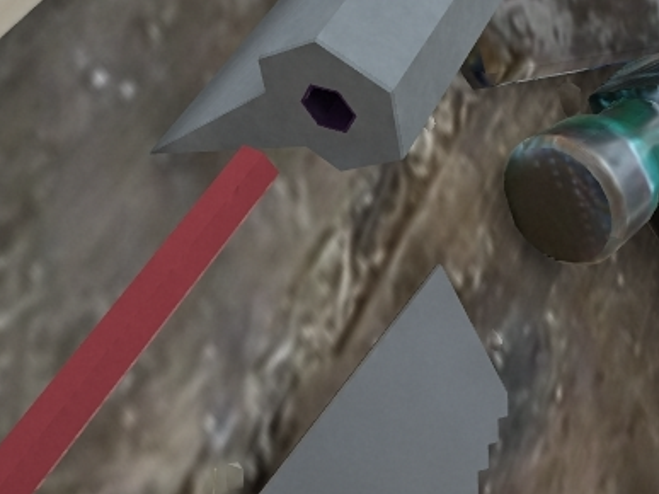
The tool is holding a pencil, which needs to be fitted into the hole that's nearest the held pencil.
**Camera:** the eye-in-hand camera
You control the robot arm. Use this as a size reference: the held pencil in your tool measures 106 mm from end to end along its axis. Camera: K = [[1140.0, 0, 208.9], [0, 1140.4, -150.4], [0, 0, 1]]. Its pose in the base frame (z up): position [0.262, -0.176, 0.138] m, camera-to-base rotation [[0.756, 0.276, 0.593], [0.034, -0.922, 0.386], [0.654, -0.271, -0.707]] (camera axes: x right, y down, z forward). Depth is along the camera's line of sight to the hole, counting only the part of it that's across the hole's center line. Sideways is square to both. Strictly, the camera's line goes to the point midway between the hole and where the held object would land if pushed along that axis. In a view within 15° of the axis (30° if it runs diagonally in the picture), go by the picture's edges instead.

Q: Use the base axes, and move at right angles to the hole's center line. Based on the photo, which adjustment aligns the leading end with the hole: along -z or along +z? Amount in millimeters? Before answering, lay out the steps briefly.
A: Move right ≈ 2.8 mm, along [0.64, -0.58, 0.50]
Move to the far side ≈ -1.7 mm, along [0.37, -0.34, -0.86]
z: 2.8 × 0.5 + -1.7 × -0.86 = 2.9 mm
So: 2.9 mm +z

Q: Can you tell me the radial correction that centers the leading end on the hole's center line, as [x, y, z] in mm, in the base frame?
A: [1.2, -1.1, 2.9]

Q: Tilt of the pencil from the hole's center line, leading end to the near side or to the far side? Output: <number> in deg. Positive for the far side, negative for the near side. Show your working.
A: If it were straight, the pencil would be seen about 57° from end-on
It's seen about 63° from end-on
Its rear end leans 63 - 57 = 6° to the far side, so its leading end points to the near side
So: -6

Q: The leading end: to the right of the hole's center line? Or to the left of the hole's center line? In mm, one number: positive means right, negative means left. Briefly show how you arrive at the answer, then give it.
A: Leading end at [258, 163], hole at [328, 108]
Gap along the axis ≈ 11.5 mm
Pushed straight in, it lands at [304, 101]
Its miss has a component of 23.2 px left
Scale that way ≈ 8.22 px/mm
Offset = 23.2 / 8.22 = 2.8 mm
So: -2.8
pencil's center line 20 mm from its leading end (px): [153, 296]
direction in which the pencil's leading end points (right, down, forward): [0.59, -0.55, 0.59]
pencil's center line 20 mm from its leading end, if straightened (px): [163, 292]
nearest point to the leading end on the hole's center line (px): [282, 172]
